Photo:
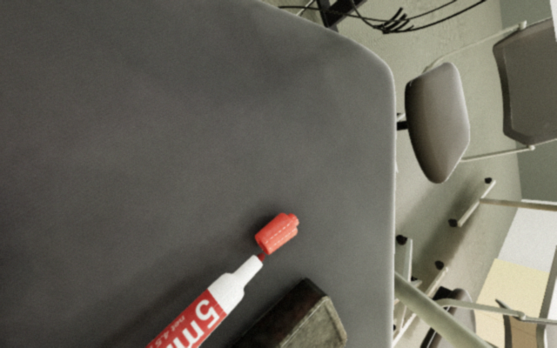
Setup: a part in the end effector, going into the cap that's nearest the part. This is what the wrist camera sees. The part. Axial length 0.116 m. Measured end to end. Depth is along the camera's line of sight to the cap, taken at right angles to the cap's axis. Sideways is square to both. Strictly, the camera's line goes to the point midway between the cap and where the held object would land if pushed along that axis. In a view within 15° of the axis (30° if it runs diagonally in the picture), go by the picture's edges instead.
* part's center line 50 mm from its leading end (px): (192, 326)
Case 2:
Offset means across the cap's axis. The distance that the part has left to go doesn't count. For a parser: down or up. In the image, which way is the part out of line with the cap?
down
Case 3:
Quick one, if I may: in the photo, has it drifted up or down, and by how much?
Down, 5.3 mm
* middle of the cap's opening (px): (261, 245)
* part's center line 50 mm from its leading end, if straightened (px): (188, 317)
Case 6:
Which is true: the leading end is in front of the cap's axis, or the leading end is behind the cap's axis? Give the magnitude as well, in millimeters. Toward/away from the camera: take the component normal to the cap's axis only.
Can't tell exactly from this view: probably between 7.0 mm in front and 6.0 mm behind. A closer look or another angle would help.
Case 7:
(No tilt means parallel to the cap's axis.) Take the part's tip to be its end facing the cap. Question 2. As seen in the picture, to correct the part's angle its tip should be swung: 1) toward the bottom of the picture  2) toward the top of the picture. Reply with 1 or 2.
1
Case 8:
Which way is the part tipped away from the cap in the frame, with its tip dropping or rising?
rising
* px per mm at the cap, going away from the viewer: 0.3
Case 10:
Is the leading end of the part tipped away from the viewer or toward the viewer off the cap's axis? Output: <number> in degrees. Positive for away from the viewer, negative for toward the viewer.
3
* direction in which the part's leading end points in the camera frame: [0.68, -0.54, 0.50]
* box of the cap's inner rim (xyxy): [255, 236, 268, 253]
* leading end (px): (263, 254)
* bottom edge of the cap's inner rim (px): (267, 253)
